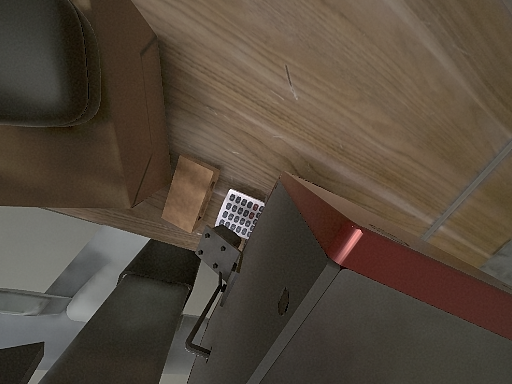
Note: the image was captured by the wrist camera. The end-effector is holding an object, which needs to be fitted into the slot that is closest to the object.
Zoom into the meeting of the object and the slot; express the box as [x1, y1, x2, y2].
[180, 160, 290, 270]
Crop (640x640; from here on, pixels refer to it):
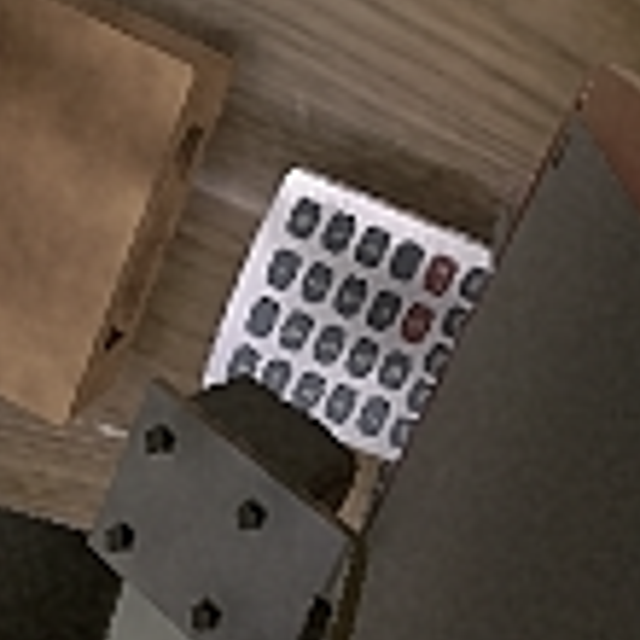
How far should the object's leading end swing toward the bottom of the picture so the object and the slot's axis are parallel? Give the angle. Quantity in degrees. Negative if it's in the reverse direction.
-5
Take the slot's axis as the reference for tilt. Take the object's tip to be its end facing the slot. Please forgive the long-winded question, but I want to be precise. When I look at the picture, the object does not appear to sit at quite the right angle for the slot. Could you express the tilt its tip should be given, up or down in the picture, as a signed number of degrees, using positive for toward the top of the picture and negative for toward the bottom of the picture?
+5°
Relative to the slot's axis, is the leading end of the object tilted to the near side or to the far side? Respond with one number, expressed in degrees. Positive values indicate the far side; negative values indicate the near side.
-10
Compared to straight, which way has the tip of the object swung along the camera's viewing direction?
Toward the camera
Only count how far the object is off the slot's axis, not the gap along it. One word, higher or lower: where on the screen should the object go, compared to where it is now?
lower
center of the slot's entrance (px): (152, 240)
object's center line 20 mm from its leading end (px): (327, 308)
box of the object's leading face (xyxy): [196, 166, 284, 380]
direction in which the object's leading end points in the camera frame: [-0.91, -0.39, -0.11]
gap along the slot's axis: 20 mm
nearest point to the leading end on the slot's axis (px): (235, 283)
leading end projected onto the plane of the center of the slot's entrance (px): (157, 231)
